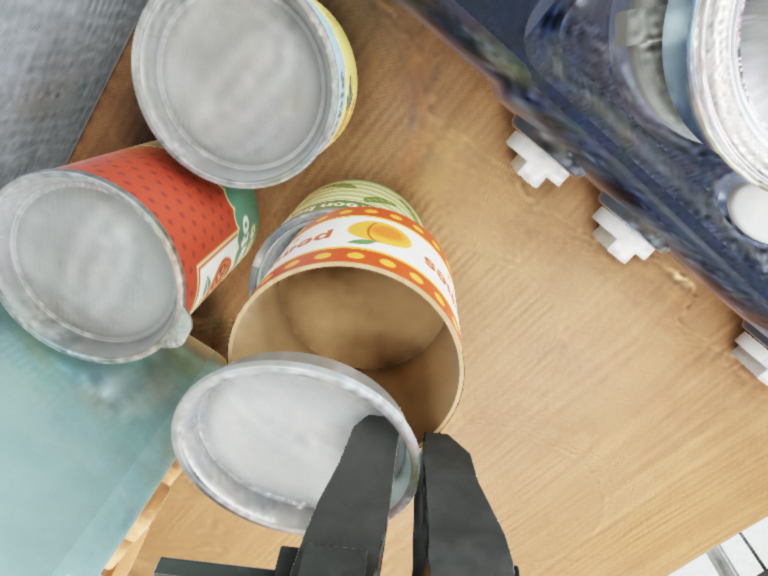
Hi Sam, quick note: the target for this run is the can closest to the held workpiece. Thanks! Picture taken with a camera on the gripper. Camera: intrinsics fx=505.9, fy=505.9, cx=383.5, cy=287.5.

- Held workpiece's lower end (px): [303, 435]
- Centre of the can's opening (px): [344, 372]
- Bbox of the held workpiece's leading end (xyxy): [196, 350, 411, 502]
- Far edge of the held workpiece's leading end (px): [285, 498]
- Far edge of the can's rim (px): [319, 457]
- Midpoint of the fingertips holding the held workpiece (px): [407, 454]
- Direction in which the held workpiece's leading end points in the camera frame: [0.10, -0.53, 0.84]
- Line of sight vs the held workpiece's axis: 50.4 degrees
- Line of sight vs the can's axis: 34.1 degrees
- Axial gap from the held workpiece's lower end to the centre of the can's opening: 6.4 mm
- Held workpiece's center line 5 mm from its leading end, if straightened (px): [299, 447]
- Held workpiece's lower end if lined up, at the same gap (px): [341, 385]
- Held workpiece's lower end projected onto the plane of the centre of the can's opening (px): [307, 420]
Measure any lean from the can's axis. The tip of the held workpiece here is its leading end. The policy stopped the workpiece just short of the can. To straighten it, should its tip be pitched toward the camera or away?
Its tip should be pitched away from the camera.
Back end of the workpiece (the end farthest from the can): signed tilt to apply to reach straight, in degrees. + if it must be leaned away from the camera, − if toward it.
-8.7°
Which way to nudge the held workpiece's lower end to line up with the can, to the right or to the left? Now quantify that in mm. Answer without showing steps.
Right, 6.2 mm
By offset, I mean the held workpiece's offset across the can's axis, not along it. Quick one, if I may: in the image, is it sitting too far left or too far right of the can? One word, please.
left
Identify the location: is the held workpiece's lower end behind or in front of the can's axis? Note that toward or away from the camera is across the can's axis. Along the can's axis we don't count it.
Behind
